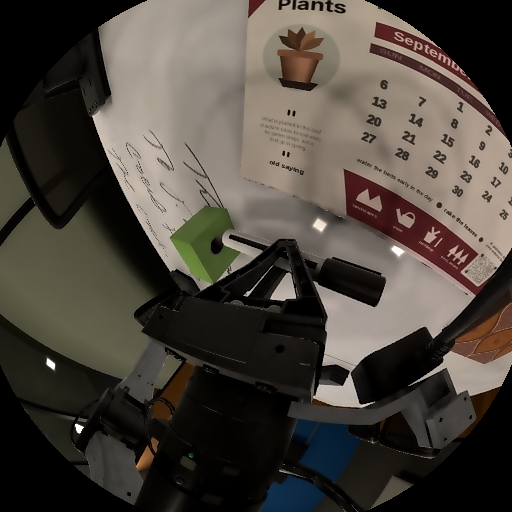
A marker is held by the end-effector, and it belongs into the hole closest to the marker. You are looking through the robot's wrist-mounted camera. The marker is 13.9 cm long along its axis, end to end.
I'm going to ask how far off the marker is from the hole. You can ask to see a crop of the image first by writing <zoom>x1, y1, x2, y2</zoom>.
<zoom>190, 200, 290, 300</zoom>
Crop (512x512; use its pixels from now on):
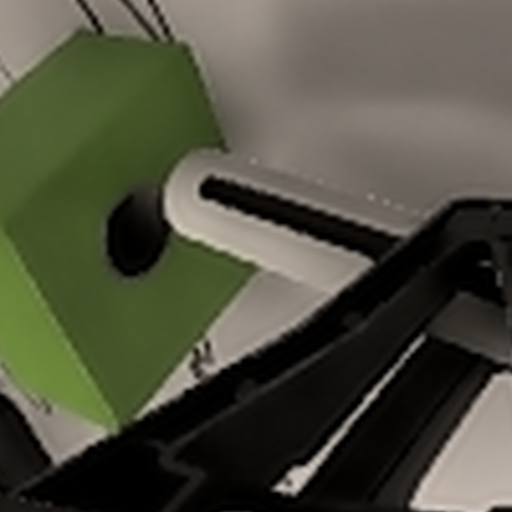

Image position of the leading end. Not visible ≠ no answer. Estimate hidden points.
[195, 191]

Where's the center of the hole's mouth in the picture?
[137, 232]

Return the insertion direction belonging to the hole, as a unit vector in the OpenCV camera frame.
[-0.83, -0.23, 0.50]

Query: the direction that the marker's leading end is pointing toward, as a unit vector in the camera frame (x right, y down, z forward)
[-0.74, -0.29, 0.60]

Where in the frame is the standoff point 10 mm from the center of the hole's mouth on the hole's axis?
[175, 243]

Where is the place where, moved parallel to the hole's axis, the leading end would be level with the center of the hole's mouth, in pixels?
[151, 181]

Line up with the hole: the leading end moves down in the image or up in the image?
Down

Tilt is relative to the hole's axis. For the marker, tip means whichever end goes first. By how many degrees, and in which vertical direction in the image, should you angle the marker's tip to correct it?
4° down

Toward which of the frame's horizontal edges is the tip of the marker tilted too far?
Toward the top edge

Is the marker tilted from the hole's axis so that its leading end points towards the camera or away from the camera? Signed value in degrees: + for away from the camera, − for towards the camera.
7

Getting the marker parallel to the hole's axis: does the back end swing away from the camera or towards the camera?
Away
